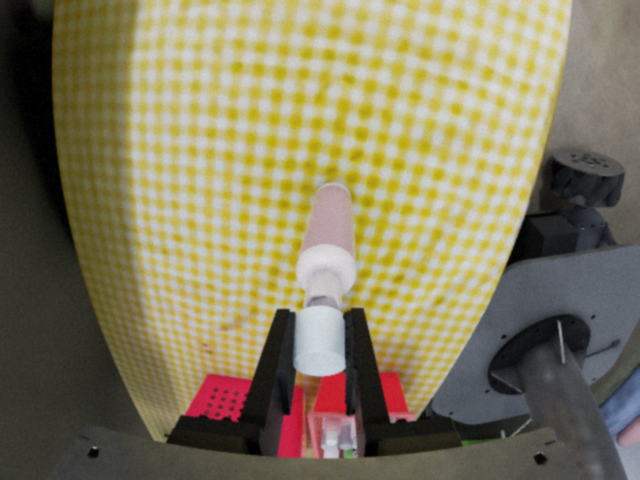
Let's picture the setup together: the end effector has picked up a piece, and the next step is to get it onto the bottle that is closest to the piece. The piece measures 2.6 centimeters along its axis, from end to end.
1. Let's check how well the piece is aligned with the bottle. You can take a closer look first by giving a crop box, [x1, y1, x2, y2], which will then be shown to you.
[250, 260, 360, 370]
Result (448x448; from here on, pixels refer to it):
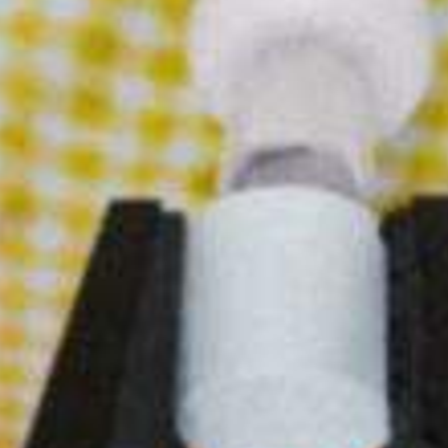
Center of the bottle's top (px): (295, 193)
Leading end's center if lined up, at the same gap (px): (289, 247)
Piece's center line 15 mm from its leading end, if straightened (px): (276, 334)
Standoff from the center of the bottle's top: 10 mm
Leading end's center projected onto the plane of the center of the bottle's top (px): (292, 192)
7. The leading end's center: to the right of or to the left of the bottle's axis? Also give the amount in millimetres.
0 mm
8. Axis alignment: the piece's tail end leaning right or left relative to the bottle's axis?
Right
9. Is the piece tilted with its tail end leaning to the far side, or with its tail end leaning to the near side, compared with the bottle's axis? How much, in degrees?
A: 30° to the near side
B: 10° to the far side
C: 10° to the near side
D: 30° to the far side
B
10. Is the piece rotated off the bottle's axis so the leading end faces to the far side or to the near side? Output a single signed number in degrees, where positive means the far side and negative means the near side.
-10
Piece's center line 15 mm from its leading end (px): (285, 348)
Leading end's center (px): (286, 246)
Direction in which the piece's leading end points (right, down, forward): [0.01, -0.65, 0.76]
